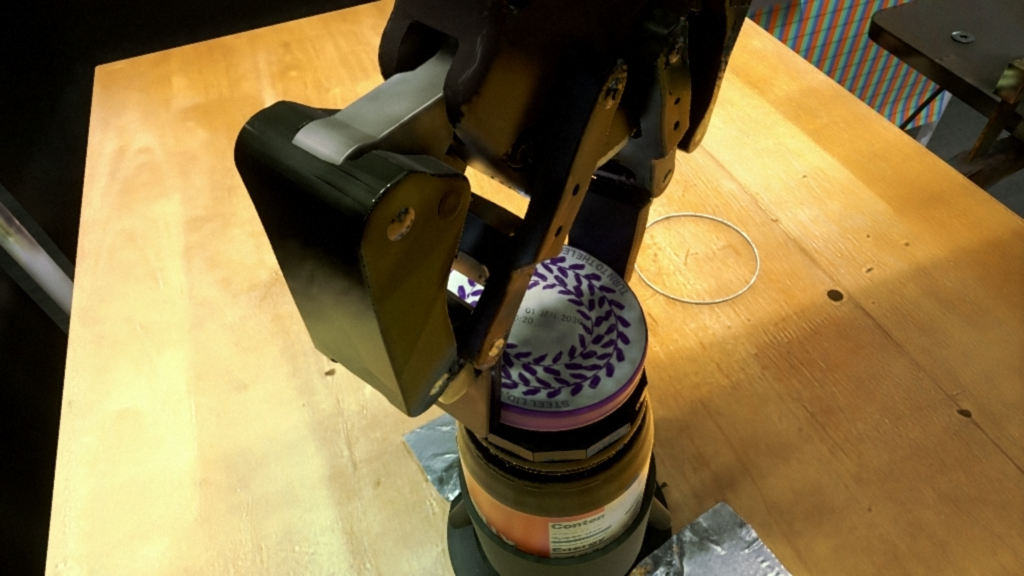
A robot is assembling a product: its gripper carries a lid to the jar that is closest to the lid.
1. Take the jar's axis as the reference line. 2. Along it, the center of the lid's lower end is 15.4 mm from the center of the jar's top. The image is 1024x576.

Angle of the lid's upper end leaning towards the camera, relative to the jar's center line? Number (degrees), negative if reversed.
1.5

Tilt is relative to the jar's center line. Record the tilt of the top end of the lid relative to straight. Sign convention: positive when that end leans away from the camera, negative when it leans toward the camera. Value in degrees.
-1.5°

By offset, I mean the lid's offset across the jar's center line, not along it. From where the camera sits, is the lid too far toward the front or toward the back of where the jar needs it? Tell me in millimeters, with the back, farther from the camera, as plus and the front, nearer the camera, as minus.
+2.5 mm

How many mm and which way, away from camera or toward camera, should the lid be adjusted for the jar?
2.5 mm toward the camera.

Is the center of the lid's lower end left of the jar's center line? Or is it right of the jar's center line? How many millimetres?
left, 4.0 mm

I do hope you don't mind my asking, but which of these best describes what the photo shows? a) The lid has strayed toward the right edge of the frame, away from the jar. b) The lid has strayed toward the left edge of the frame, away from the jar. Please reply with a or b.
b

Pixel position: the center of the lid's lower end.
(537, 332)

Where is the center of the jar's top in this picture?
(552, 367)

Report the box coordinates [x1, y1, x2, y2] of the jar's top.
[460, 296, 647, 452]

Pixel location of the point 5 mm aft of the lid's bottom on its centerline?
(540, 322)

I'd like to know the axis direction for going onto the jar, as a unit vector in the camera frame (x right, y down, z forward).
[0.06, 0.66, 0.75]

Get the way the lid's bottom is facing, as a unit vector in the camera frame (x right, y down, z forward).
[-0.11, 0.63, 0.77]

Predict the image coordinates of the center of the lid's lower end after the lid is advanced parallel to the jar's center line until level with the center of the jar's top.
(539, 361)

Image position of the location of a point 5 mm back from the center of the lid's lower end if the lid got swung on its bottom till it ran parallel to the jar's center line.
(537, 322)
